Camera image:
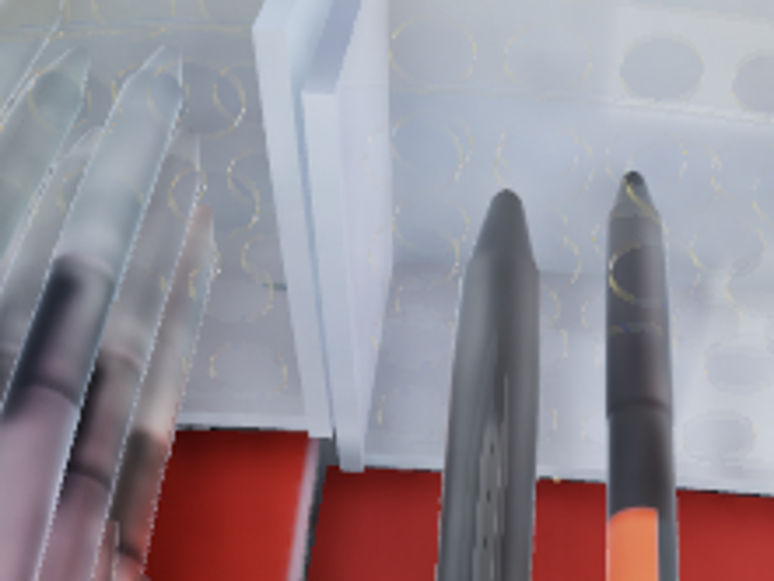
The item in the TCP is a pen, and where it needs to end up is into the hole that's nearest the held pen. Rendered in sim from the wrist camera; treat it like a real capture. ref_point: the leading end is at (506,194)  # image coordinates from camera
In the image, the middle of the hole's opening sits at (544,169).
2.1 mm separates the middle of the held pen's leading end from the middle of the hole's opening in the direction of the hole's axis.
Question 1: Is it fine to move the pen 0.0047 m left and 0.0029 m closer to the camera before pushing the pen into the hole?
No. That move goes the wrong way. Tilt the pen's tail end 13.9° closer to the camera, pivoting on its leading end. Move the pen 0.0047 m right and 0.0029 m closer to the camera. Then guide it straight in.
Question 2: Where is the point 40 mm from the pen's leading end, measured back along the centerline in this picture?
(489,469)
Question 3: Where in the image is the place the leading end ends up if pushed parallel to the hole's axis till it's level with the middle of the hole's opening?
(507,185)
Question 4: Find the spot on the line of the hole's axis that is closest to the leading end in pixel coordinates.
(543,179)
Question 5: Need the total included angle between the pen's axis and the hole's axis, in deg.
13.9°
